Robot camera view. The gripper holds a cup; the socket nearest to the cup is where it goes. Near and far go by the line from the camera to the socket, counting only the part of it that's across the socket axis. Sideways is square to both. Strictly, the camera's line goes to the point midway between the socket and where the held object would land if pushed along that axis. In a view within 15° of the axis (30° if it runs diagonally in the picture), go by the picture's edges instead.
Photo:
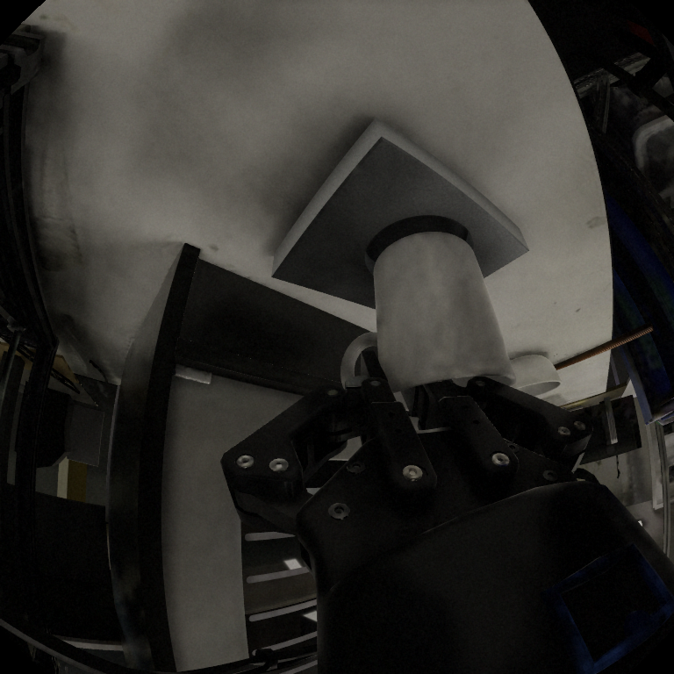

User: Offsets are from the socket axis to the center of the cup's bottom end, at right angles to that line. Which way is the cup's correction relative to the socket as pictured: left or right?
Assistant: Left
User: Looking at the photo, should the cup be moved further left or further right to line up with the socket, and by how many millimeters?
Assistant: Further left, 1.1 mm
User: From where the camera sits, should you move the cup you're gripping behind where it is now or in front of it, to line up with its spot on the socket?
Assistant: In front
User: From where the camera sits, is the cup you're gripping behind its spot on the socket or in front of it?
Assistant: Behind
